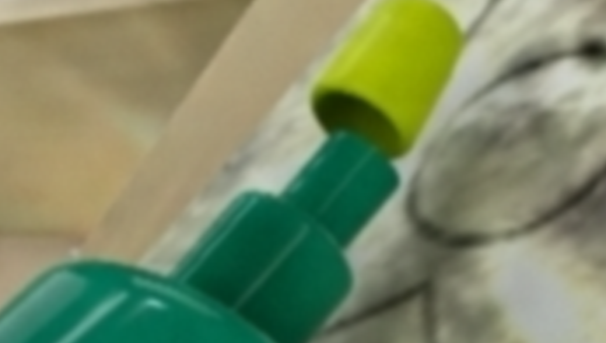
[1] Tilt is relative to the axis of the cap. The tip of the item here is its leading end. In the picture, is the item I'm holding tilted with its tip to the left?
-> No

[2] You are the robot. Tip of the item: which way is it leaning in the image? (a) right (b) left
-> a

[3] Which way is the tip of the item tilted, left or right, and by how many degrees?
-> Right, 8 degrees

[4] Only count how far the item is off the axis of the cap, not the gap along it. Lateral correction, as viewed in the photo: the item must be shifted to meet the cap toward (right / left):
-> Left

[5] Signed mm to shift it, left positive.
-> 2.6 mm

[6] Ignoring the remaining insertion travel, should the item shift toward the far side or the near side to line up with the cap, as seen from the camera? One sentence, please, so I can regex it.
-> It should shift toward the near side.

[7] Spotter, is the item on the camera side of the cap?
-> No

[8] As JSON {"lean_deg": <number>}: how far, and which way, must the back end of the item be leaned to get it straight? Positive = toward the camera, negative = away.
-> {"lean_deg": 10}

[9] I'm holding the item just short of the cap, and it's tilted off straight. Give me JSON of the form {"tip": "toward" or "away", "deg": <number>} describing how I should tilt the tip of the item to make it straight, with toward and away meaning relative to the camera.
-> {"tip": "away", "deg": 10}
